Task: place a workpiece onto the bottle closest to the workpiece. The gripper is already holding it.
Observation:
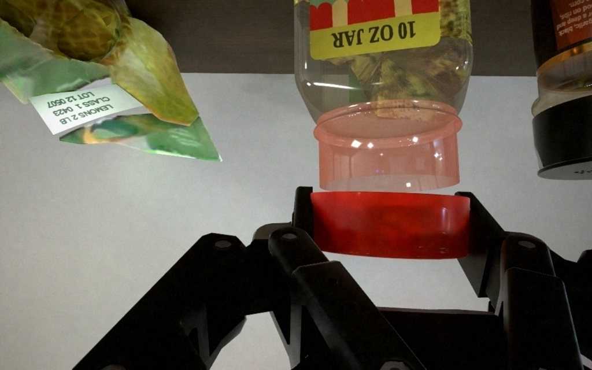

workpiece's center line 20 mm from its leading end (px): (385, 251)
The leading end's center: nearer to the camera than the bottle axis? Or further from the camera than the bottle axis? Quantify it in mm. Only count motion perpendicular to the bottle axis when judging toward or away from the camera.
further, 2.8 mm
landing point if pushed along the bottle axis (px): (384, 136)
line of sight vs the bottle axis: 76 degrees
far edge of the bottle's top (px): (385, 150)
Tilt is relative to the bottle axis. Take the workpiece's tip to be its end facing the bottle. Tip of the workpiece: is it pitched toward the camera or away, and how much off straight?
Toward, 4°
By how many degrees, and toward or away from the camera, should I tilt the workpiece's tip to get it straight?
4 degrees, away from the camera.
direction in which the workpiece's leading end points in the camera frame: [0.04, -1.00, 0.06]
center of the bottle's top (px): (385, 134)
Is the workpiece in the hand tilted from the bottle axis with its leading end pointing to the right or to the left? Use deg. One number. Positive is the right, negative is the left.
+4
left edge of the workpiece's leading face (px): (311, 193)
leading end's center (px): (387, 195)
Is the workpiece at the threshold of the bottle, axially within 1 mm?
no
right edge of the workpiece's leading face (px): (468, 198)
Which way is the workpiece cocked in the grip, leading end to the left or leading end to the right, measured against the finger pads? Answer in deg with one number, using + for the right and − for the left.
0
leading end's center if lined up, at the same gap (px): (387, 194)
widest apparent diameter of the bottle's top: 150 px
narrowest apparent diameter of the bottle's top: 37 px
